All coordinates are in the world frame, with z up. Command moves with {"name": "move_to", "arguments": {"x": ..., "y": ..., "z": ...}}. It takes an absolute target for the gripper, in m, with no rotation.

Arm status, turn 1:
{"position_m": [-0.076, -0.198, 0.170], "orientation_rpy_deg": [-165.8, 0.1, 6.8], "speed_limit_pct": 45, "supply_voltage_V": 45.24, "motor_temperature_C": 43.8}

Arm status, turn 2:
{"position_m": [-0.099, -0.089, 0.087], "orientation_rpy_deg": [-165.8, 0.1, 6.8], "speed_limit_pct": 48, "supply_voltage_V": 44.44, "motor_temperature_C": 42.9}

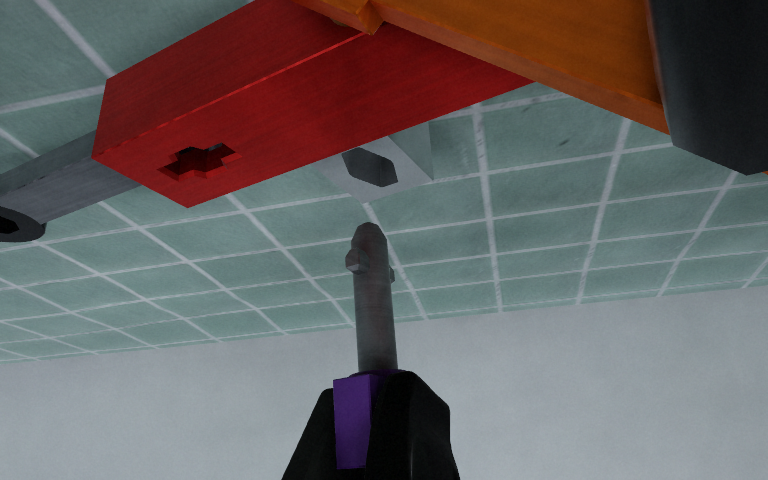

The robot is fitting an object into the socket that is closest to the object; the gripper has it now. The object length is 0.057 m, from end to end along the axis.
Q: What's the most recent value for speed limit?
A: 48%
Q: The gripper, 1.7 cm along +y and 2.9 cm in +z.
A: {"name": "move_to", "arguments": {"x": -0.099, "y": -0.072, "z": 0.116}}
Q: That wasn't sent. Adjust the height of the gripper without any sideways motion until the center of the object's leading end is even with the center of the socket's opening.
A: {"name": "move_to", "arguments": {"x": -0.099, "y": -0.089, "z": 0.070}}
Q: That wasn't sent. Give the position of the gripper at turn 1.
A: [-0.076, -0.198, 0.170]
